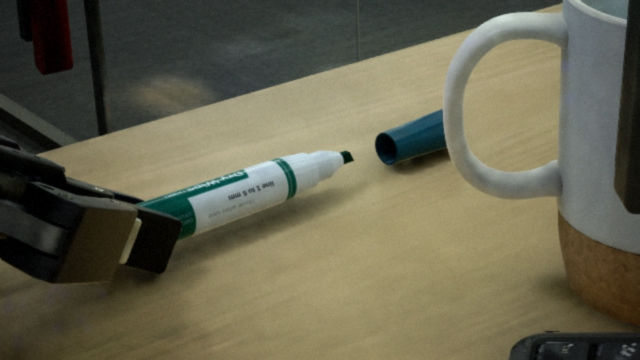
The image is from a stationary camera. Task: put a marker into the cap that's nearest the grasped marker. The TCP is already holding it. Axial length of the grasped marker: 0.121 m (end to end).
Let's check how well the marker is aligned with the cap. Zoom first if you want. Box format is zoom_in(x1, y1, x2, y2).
zoom_in(320, 100, 440, 220)
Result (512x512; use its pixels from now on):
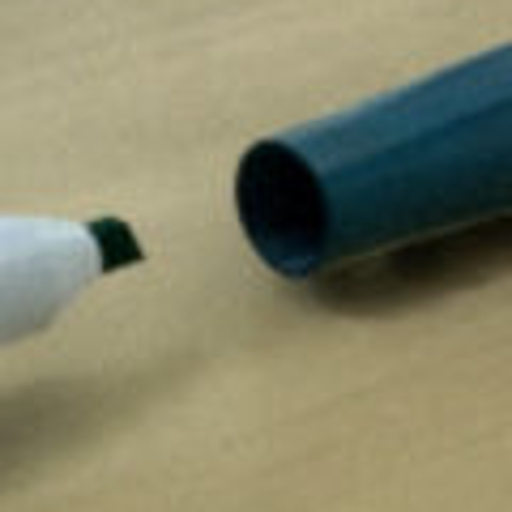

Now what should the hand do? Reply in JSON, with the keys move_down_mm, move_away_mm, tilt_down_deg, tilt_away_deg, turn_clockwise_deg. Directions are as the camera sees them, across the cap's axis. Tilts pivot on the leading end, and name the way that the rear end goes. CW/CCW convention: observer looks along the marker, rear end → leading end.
{"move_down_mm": 1.7, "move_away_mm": 1.0, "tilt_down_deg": 0, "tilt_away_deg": 0, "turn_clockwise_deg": 0}
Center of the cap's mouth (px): (283, 208)
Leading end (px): (137, 242)
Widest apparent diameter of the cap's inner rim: 130 px
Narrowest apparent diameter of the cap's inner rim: 81 px
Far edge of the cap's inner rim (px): (244, 222)
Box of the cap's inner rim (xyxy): [239, 145, 326, 271]
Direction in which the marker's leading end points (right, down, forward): [0.76, -0.27, 0.60]
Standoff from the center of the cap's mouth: 19 mm
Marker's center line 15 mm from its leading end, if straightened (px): (21, 283)
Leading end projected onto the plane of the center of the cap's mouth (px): (283, 190)
